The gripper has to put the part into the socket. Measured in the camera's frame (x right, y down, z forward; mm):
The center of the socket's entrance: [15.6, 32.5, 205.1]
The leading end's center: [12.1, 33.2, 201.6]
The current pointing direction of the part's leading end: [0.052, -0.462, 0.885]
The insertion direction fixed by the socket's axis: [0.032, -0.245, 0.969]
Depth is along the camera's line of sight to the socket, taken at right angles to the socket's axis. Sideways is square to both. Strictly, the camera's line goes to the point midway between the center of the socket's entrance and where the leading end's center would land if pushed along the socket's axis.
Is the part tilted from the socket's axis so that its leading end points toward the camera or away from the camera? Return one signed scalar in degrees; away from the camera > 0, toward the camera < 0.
-13
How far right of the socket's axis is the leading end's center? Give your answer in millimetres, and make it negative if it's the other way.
-3
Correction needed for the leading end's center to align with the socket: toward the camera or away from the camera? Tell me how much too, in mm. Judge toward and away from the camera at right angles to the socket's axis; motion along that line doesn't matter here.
0 mm
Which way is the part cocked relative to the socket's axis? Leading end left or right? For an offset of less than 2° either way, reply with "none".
right
